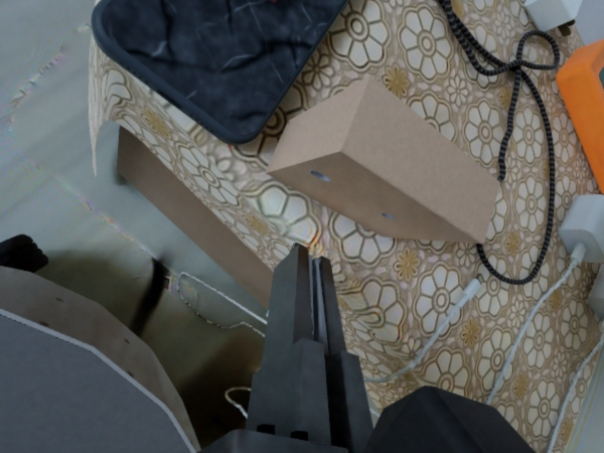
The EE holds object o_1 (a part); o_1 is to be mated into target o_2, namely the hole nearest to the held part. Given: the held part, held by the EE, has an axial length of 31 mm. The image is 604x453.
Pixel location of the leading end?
[301, 244]

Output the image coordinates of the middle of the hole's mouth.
[320, 176]

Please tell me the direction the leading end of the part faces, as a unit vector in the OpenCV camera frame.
[0.37, -0.90, 0.23]

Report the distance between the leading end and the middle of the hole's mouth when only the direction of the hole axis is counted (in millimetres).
28 mm

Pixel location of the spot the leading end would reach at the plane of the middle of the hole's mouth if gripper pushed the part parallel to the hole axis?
[326, 182]

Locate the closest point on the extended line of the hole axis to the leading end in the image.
[294, 240]

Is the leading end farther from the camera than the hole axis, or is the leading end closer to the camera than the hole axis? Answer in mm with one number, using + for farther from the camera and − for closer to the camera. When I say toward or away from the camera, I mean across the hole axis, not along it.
5

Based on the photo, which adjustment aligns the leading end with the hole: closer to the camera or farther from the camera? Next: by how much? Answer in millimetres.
Closer, 5 mm

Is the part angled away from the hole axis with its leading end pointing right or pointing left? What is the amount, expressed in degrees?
Right, 1°

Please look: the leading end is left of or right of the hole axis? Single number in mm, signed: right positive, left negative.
3

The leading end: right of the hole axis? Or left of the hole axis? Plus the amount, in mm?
Right, 3 mm

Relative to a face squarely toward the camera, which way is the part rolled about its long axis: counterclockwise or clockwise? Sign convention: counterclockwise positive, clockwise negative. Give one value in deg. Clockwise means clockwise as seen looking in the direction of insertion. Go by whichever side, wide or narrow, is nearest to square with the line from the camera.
-27
